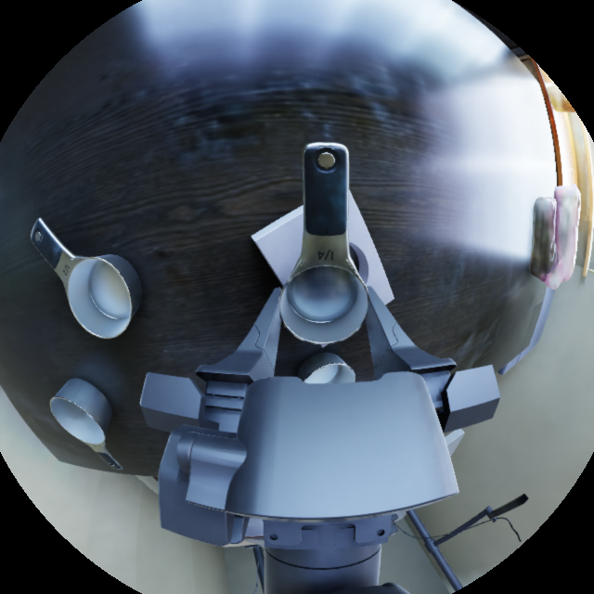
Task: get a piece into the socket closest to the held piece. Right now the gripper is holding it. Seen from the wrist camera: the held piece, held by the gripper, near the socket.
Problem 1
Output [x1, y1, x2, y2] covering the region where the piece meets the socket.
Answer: [210, 170, 400, 360]
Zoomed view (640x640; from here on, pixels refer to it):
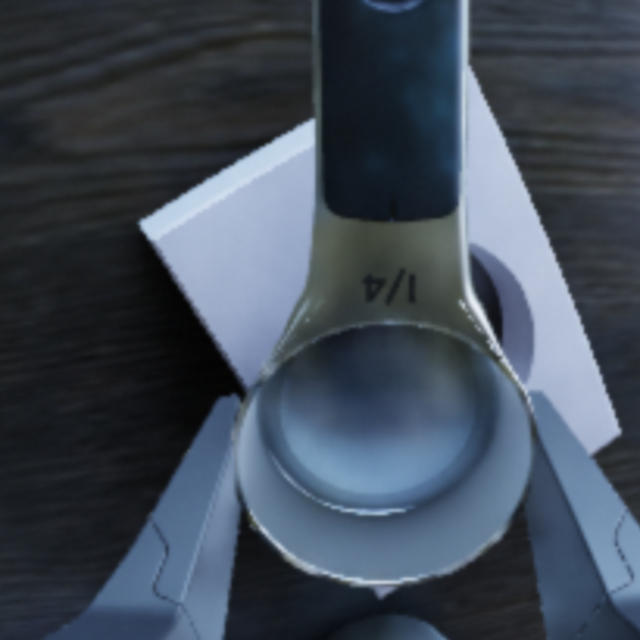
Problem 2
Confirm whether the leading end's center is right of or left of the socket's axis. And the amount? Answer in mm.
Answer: 18.6 mm left
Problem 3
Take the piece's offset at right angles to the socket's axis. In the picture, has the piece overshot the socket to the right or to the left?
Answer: It has overshot to the left.
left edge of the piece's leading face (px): (255, 402)
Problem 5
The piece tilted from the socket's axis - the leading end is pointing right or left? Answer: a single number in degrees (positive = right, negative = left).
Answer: 16.0
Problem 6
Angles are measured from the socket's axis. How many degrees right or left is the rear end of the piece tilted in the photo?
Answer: 16.0° left.
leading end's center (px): (378, 408)
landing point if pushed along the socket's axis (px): (358, 389)
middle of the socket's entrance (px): (431, 356)
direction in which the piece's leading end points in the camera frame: [0.04, -0.45, 0.89]
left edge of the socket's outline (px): (316, 363)
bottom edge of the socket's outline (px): (425, 466)
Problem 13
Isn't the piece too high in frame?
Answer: No
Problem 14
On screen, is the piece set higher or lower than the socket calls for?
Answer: lower
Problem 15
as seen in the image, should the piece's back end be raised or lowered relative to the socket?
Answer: it should be raised.
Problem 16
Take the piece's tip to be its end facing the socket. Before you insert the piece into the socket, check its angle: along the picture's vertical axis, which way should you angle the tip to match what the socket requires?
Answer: Down
